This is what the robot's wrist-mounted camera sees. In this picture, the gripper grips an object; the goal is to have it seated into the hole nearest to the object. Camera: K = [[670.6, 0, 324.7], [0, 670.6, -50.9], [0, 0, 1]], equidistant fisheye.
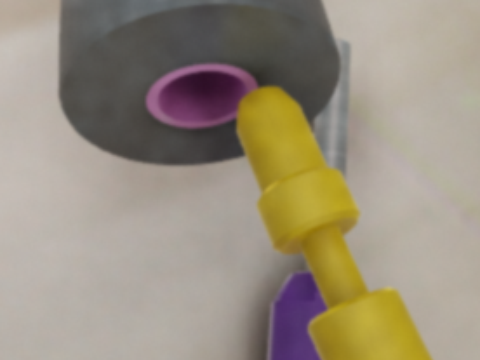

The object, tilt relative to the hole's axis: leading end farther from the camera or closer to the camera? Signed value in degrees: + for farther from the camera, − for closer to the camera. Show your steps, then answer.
If it were straight, the object would be seen about 57° from end-on
It's seen about 62° from end-on
Its tail end leans 62 - 57 = 5° farther from the camera, so its leading end points closer to the camera
Answer: -5

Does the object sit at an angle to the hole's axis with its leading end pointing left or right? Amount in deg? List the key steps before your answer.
Leading end at [259, 98]
30 mm back along its center line: [369, 346]
If it were straight, that would be at [323, 358]
The difference has a component of 50.5 px right
At about 10.67 px/mm, that's 50.5 / 10.67 = 4.7 mm
Its tail end leans asin(4.7 / 30) = 9° that way, so its leading end points left
Answer: Left, 9°

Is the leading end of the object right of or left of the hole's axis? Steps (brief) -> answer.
Leading end at [259, 98], hole at [202, 98]
Gap along the axis ≈ 2.7 mm
Pushed straight in, it lands at [255, 79]
Its miss has a component of 55.5 px right
Scale that way ≈ 8.59 px/mm
Offset = 55.5 / 8.59 = 6.5 mm
Answer: Right
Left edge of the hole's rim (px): [158, 105]
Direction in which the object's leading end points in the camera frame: [-0.39, -0.70, 0.60]
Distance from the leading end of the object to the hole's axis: 6.8 mm
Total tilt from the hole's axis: 10°
